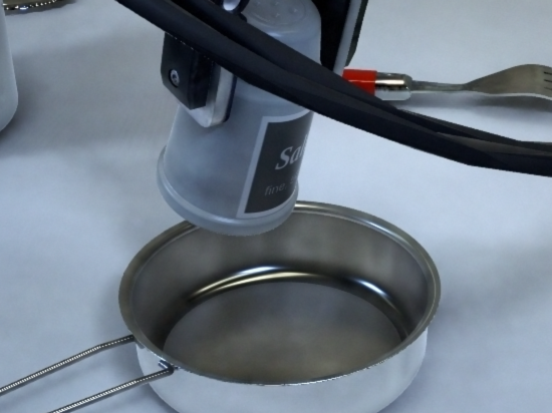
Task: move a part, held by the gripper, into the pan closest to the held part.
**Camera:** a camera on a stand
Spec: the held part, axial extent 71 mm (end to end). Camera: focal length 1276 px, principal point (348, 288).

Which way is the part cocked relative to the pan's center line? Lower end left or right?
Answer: Left

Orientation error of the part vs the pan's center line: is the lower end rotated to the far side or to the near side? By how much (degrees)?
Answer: 12 deg to the far side

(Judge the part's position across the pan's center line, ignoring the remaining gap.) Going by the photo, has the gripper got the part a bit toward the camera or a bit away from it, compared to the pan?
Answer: A bit away from the camera, 34 mm.

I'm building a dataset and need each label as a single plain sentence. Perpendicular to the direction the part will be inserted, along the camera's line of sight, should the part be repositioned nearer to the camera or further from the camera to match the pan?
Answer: It should be repositioned nearer to the camera.

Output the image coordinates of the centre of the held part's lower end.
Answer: (226, 186)

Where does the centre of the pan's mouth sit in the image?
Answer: (280, 283)

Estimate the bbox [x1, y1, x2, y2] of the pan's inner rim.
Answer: [127, 204, 431, 379]

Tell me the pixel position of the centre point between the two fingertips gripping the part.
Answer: (253, 95)

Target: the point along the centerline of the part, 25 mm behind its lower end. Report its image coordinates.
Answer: (241, 127)

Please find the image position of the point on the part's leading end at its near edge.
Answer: (223, 236)

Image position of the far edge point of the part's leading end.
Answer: (228, 140)

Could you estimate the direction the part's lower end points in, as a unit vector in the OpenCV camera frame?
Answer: [-0.26, 0.67, 0.70]

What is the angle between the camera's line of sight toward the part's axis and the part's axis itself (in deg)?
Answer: 48

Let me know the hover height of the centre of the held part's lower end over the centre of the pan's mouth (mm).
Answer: 15

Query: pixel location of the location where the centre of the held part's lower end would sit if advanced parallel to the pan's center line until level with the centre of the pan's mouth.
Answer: (228, 226)

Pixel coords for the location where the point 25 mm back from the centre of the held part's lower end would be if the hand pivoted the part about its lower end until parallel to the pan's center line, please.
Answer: (221, 117)

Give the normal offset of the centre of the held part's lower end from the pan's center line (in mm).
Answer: 37
